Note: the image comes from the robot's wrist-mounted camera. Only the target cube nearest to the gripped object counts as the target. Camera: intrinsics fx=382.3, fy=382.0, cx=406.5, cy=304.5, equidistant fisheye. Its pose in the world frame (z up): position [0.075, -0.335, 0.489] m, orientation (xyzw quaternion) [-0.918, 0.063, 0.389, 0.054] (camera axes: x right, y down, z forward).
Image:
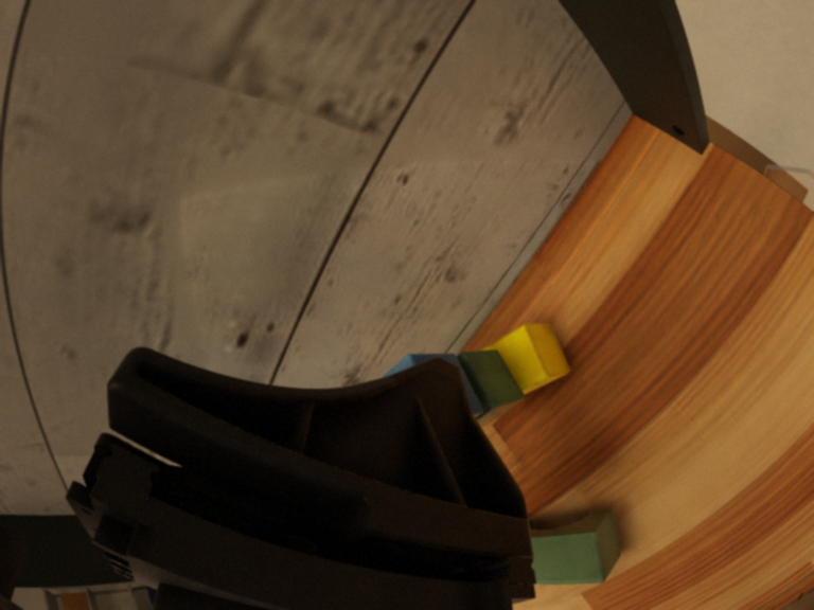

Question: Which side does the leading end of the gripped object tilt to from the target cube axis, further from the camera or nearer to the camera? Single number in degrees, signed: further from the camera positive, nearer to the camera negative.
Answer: 1
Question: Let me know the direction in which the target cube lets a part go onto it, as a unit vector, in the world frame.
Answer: [0.00, 0.00, -1.00]
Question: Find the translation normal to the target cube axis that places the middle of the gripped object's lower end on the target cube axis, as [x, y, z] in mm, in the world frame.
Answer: [1.6, 0.2, 0.0]
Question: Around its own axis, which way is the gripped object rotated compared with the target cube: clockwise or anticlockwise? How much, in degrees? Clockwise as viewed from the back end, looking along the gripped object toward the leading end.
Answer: Clockwise, 2 degrees
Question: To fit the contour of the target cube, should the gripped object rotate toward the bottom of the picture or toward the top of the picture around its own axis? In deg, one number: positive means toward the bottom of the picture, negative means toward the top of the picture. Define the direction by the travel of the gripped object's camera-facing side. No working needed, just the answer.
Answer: -2
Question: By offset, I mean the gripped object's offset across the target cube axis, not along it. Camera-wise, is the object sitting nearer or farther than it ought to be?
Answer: farther
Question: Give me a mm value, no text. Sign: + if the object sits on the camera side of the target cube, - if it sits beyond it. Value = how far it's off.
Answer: -2
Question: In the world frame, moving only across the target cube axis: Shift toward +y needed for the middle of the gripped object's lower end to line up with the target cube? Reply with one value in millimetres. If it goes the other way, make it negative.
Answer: 0
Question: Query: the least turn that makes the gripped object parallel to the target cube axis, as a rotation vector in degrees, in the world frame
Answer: [2, -1, 0]
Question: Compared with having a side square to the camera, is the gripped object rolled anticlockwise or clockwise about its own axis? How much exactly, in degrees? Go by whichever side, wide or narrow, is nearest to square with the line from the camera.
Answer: Anticlockwise, 22 degrees
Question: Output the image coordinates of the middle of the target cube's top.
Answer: (455, 395)
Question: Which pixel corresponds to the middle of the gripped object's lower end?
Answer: (447, 397)
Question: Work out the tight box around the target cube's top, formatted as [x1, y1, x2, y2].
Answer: [422, 350, 494, 438]
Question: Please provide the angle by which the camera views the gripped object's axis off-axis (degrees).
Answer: 40 degrees
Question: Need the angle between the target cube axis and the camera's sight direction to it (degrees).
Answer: 40 degrees
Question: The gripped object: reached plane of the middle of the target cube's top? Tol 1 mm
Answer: No
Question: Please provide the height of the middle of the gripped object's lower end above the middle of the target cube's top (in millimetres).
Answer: 4 mm
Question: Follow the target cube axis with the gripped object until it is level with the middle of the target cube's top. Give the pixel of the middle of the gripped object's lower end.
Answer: (453, 396)
